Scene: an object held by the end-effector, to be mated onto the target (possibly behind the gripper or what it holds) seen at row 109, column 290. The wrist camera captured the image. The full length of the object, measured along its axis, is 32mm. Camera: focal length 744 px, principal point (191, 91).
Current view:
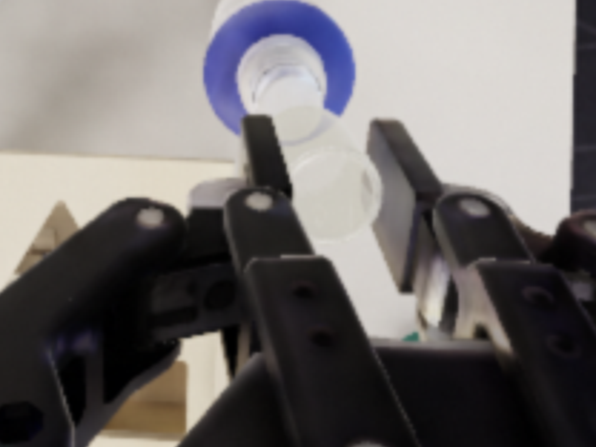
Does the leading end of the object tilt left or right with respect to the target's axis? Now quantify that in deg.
Left, 3 degrees

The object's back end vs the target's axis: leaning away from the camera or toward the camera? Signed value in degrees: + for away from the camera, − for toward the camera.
2

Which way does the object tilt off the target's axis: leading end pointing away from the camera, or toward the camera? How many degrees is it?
Toward, 2 degrees

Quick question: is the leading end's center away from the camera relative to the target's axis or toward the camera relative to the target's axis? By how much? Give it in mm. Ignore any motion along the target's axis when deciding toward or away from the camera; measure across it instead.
Away, 8 mm
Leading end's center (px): (304, 151)
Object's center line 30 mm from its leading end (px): (327, 193)
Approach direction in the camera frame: [0.05, -0.21, 0.98]
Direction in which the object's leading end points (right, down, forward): [-0.02, -0.22, 0.97]
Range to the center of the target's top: 19.9 cm

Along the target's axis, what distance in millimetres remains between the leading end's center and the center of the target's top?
Can't tell exactly from nearly end-on: roughly 0 to 15 mm. A look from the side would settle it.
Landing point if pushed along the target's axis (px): (299, 137)
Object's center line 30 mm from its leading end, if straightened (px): (318, 192)
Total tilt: 4 degrees
